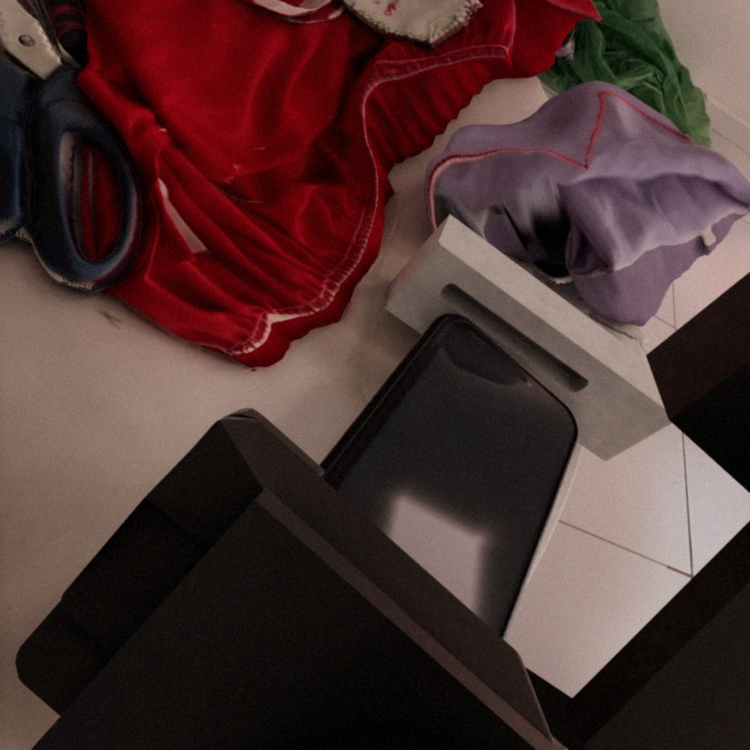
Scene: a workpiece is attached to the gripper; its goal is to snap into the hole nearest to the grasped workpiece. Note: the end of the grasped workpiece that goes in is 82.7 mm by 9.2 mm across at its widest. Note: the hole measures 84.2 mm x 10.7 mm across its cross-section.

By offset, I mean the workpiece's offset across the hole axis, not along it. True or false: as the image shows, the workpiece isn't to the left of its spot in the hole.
True
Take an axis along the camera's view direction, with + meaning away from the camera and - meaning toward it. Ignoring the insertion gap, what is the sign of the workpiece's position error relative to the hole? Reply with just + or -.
+
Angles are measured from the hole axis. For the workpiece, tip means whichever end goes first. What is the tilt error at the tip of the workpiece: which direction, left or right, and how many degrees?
Right, 13°
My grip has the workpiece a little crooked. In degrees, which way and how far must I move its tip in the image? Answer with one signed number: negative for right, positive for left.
13°
